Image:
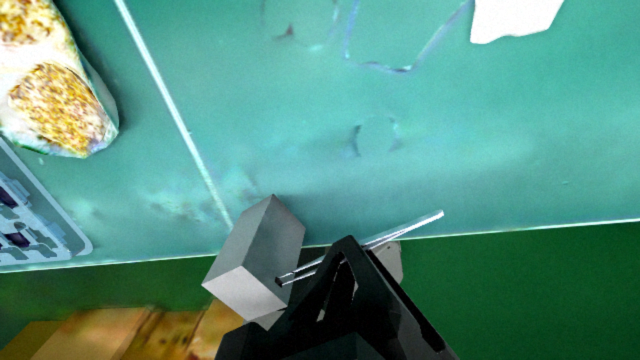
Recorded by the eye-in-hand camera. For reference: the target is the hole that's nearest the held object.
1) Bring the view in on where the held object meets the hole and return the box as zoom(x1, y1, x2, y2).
zoom(250, 230, 350, 330)
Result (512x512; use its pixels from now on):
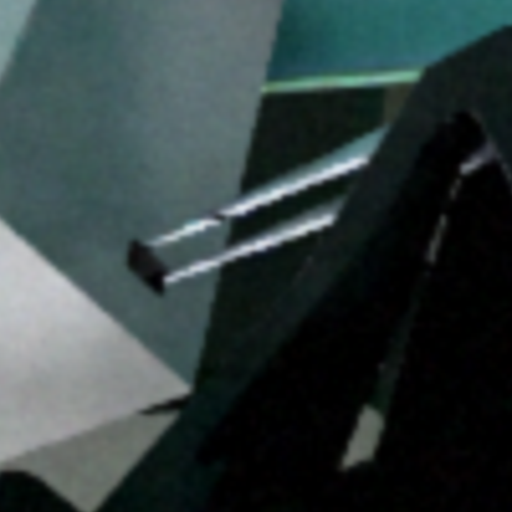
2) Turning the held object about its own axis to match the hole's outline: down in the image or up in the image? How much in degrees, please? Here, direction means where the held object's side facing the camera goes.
Unclear from this view: somewhere between 5° down and 41° down. A closer look or another angle would help.
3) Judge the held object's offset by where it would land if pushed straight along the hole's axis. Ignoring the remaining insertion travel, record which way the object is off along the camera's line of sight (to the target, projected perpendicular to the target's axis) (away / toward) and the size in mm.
Toward, 1.9 mm
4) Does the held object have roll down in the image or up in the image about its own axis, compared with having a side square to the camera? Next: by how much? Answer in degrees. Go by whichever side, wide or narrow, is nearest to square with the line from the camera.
Unclear from this view: somewhere between 2° down and 37° down. I'd look again from closer, or from another side.
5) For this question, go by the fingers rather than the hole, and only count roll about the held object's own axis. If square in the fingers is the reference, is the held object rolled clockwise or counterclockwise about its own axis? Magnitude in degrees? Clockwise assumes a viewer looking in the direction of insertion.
Can't tell exactly from this view: probably between 42° clockwise and 7° clockwise. A closer look or another angle would help.
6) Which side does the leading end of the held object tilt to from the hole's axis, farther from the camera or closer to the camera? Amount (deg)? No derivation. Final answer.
Closer, 1°
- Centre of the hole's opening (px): [147, 267]
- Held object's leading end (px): [155, 263]
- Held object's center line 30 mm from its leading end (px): [334, 186]
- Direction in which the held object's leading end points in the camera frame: [-0.81, 0.46, 0.37]
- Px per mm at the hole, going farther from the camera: 4.8
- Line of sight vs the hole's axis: 51°
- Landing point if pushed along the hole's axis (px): [138, 270]
